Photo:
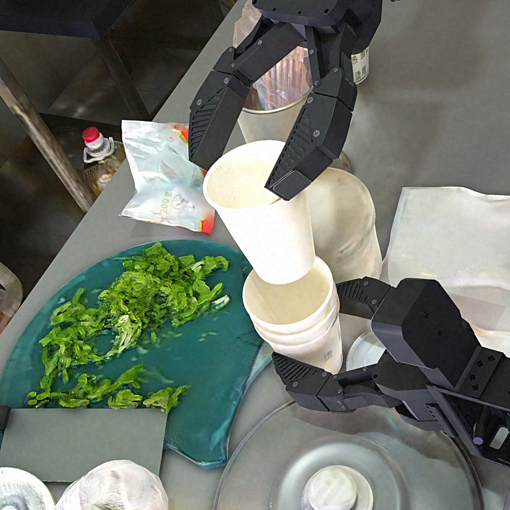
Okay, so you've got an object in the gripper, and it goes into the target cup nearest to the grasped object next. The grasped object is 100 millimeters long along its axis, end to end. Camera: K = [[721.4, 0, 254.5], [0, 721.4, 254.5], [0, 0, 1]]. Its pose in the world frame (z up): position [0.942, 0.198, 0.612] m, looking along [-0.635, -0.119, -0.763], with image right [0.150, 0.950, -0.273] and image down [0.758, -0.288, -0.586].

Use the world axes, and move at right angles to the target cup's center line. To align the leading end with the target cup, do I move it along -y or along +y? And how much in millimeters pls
-y, 5.7 mm
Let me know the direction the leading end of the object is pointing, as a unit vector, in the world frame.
[0.11, -0.01, -0.99]
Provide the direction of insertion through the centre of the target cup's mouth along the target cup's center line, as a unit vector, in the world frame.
[0.00, 0.00, -1.00]
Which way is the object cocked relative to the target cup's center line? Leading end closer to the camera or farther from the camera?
Closer
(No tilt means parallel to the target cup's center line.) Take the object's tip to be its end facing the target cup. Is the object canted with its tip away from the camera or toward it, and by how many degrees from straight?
Tip toward the camera, 6°
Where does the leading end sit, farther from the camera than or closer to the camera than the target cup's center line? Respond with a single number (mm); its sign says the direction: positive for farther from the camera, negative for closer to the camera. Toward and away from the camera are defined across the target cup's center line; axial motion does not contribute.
+12.1
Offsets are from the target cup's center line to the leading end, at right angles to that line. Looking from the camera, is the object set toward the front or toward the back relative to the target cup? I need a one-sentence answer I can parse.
It is set toward the back.
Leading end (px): [285, 260]
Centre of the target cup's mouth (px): [287, 287]
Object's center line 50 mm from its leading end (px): [269, 219]
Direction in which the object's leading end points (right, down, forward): [0.28, 0.67, 0.69]
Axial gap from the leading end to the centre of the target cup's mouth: 18.8 mm
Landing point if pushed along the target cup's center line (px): [290, 273]
